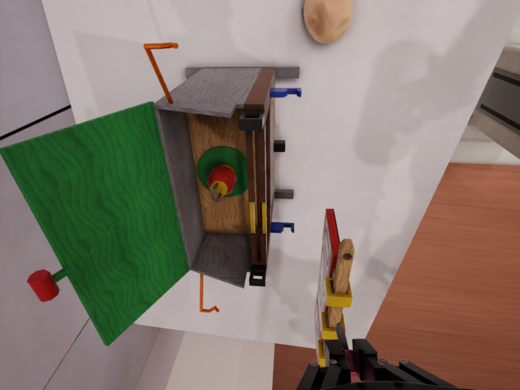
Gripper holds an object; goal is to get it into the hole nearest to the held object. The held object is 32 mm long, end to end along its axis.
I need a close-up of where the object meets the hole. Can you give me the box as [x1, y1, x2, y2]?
[240, 240, 390, 390]
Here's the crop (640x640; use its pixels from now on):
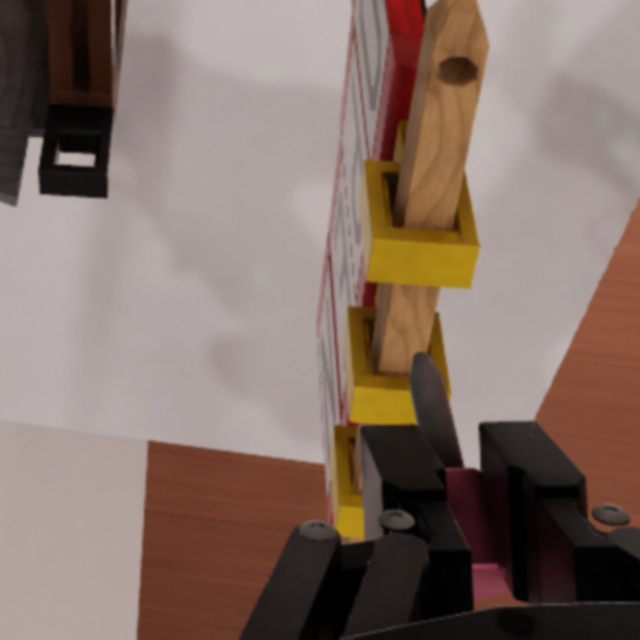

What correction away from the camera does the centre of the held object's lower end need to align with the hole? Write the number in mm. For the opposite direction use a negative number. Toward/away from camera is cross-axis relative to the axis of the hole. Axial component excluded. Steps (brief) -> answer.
Leading end at (420,353), hole at (456,71)
Gap along the axis ≈ 35.3 mm
Pushed straight in, it lands at (395,174)
Its miss has a component of 95.8 px away from the camera
Scale that way ≈ 4.1 px/mm
Offset = 95.8 / 4.1 = 23.4 mm
Answer: -23.4

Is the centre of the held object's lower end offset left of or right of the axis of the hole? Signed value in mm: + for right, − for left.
-13.0

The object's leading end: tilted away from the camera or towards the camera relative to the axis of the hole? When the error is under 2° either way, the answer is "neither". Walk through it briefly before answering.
Leading end at (420,353)
20 mm back along its center line: (450,491)
If it were straight, that would be at (437,481)
The difference has a component of 12.8 px away from the camera
At about 3.95 px/mm, that's 12.8 / 3.95 = 3.2 mm
Its tail end leans asin(3.2 / 20) = 9° that way, so its leading end points towards the camera
Answer: Towards

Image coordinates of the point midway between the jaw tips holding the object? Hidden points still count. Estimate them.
(448,479)

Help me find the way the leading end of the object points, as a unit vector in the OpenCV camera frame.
[-0.02, -0.66, 0.75]
